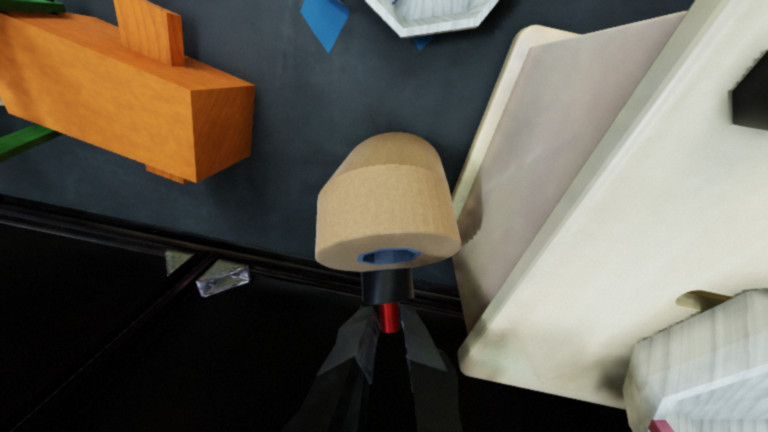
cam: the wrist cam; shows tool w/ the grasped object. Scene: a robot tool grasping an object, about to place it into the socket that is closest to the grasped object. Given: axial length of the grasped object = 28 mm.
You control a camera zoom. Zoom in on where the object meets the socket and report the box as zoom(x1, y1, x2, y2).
zoom(300, 220, 460, 380)
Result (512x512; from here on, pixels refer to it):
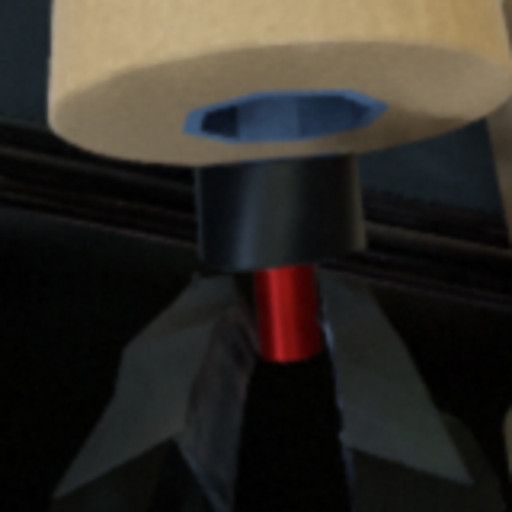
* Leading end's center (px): (273, 159)
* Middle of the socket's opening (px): (284, 119)
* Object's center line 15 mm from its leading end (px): (282, 259)
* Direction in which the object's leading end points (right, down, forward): [-0.09, -0.98, 0.20]
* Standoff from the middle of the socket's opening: 8.0 mm
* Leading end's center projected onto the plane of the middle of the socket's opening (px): (269, 109)

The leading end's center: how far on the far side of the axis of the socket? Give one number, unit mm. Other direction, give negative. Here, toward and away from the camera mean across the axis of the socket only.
-7.3

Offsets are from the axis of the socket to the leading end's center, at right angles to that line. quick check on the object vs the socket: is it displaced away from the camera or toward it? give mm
toward the camera, 7.3 mm

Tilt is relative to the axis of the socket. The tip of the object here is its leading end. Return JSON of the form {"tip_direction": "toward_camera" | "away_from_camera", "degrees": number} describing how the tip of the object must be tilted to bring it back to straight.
{"tip_direction": "away_from_camera", "degrees": 12.4}
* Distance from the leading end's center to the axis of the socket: 7.7 mm
